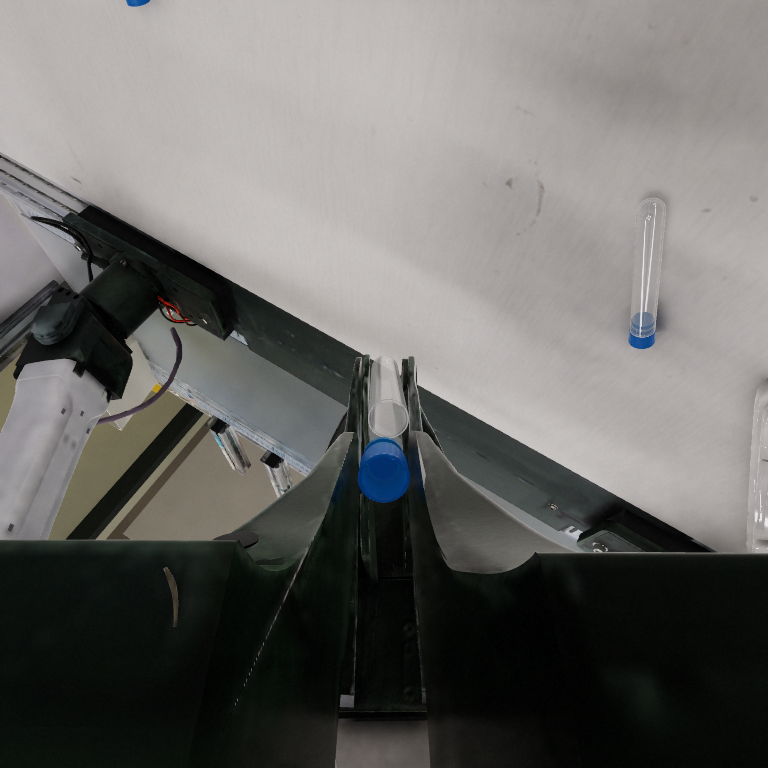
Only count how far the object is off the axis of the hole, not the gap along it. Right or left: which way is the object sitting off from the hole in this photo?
left

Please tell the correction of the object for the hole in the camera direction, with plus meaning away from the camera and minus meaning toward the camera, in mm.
-6.4 mm

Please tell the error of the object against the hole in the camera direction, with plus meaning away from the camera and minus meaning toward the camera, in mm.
+6.4 mm

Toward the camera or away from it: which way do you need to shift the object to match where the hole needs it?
Toward
